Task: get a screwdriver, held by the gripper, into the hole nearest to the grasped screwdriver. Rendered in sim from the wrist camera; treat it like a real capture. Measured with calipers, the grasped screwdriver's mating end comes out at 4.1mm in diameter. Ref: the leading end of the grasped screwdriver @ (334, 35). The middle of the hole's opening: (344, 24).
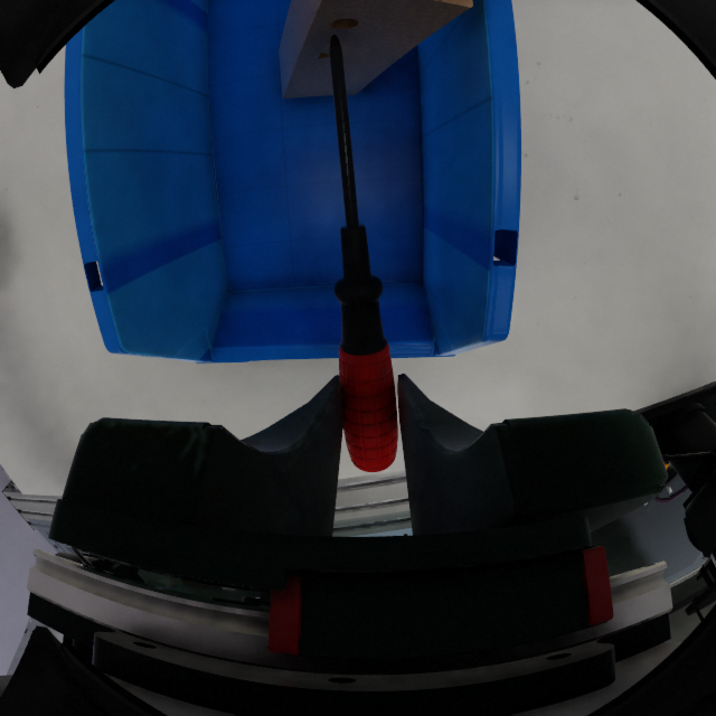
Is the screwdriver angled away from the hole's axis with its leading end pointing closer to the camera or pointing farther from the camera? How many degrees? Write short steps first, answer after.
If it were straight, the screwdriver would be seen about 67° from end-on
It's seen about 68° from end-on
Its tail end leans 68 - 67 = 1° farther from the camera, so its leading end points closer to the camera
So: closer, 1°

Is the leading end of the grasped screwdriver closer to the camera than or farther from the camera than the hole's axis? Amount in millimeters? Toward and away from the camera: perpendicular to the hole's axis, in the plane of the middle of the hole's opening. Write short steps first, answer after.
Leading end at (334, 35), hole at (344, 24)
Gap along the axis ≈ 2.1 mm
Pushed straight in, it lands at (333, 29)
Its miss has a component of 4.7 px farther from the camera
Scale that way ≈ 1.2 px/mm
Offset = 4.7 / 1.2 = 3.9 mm
So: farther, 3.9 mm

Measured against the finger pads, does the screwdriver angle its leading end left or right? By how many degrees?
left, 2°
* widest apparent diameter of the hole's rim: 28 px
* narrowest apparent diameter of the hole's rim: 10 px
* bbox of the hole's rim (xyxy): [330, 18, 358, 29]
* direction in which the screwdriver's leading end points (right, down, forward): [-0.09, -0.87, -0.48]
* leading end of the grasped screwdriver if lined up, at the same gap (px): (345, 29)
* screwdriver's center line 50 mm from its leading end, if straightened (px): (347, 182)
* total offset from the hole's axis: 5.2 mm
